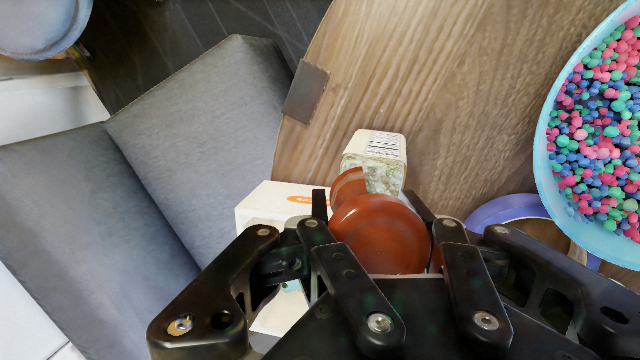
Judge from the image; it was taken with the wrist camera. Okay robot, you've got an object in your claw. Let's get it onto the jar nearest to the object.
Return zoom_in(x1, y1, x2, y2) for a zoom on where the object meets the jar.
zoom_in(280, 150, 490, 360)
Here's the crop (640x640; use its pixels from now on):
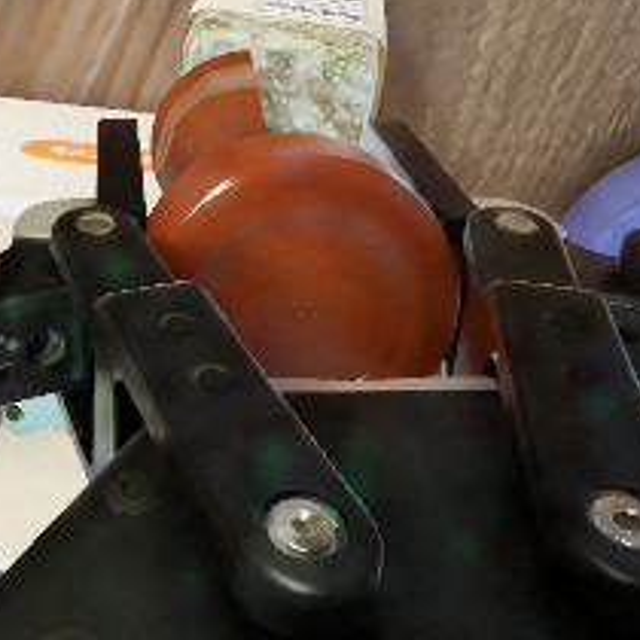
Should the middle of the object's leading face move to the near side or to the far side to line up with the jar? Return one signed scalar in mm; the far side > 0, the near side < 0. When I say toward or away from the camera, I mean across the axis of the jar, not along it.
4
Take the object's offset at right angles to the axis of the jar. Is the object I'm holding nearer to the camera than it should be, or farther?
It's nearer than it should be.
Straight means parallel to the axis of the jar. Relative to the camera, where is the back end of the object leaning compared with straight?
Toward the camera
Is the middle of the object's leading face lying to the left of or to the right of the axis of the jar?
Right
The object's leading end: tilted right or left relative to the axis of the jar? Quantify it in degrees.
Left, 14°
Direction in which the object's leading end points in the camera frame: [-0.04, -0.24, 0.97]
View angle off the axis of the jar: 28°
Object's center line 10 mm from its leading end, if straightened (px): (275, 315)
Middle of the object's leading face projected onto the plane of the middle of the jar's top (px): (298, 167)
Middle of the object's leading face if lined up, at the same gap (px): (229, 286)
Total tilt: 18°
